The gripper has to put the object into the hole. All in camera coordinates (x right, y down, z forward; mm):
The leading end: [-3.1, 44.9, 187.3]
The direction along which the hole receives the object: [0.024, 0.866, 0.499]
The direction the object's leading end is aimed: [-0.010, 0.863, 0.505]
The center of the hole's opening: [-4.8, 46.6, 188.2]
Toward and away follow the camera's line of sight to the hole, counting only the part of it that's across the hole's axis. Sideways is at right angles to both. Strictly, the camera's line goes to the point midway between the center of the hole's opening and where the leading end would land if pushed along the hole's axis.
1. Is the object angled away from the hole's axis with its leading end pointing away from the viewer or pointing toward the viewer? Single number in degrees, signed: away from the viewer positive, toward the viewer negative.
0
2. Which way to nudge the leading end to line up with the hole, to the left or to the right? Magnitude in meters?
left, 0.0018 m
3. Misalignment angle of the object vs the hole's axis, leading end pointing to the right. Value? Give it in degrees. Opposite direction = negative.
-2
